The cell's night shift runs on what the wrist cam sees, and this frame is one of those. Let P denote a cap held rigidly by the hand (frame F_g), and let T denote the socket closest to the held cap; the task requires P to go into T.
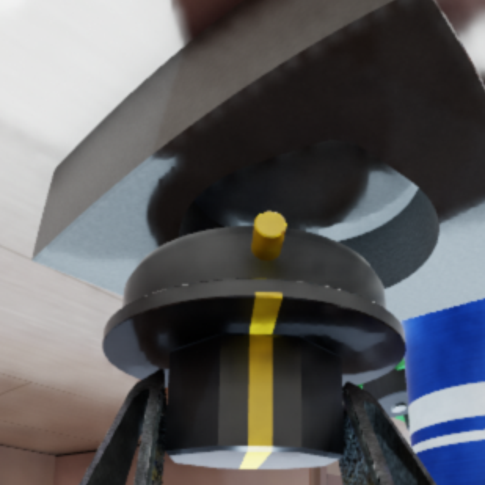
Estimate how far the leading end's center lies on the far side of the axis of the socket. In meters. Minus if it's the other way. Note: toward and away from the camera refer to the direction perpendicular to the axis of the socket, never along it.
-0.0101
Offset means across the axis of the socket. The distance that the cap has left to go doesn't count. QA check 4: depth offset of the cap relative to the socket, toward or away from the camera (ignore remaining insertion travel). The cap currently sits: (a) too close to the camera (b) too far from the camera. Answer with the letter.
a
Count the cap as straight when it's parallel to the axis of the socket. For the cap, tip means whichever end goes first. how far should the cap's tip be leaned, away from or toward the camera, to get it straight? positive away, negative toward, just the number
+2°
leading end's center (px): (254, 292)
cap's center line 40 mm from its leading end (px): (253, 437)
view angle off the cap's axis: 64 degrees
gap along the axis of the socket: 0.0218 m
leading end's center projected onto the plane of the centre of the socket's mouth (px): (253, 227)
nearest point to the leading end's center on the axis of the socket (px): (314, 307)
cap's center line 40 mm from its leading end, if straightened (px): (253, 436)
